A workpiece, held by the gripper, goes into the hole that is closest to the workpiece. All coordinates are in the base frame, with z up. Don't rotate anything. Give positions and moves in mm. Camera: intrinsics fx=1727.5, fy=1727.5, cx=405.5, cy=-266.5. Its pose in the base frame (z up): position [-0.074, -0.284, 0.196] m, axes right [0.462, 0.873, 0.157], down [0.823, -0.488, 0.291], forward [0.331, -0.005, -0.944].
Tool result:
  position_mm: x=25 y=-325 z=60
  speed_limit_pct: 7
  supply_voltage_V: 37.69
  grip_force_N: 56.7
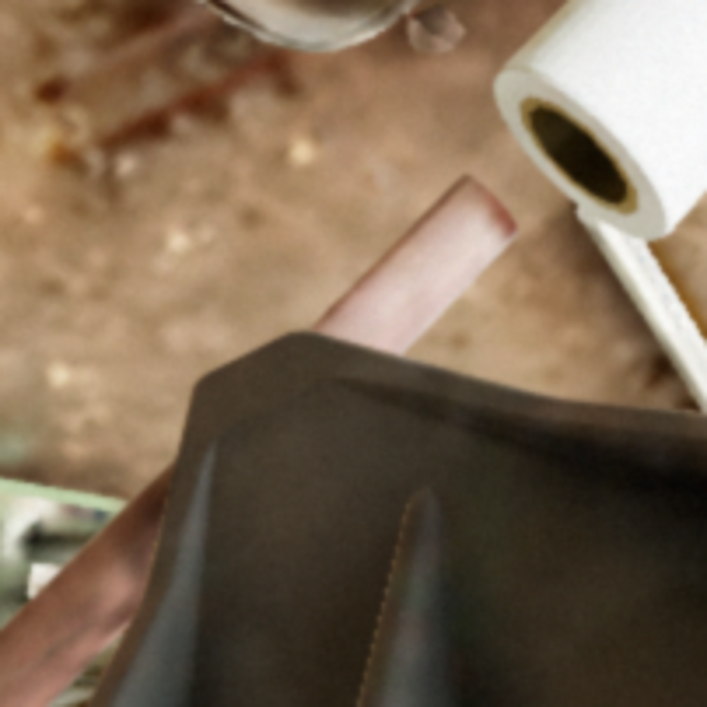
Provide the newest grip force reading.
56.7 N
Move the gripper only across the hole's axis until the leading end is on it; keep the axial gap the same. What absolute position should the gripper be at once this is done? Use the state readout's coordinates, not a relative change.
x=28 y=-324 z=61
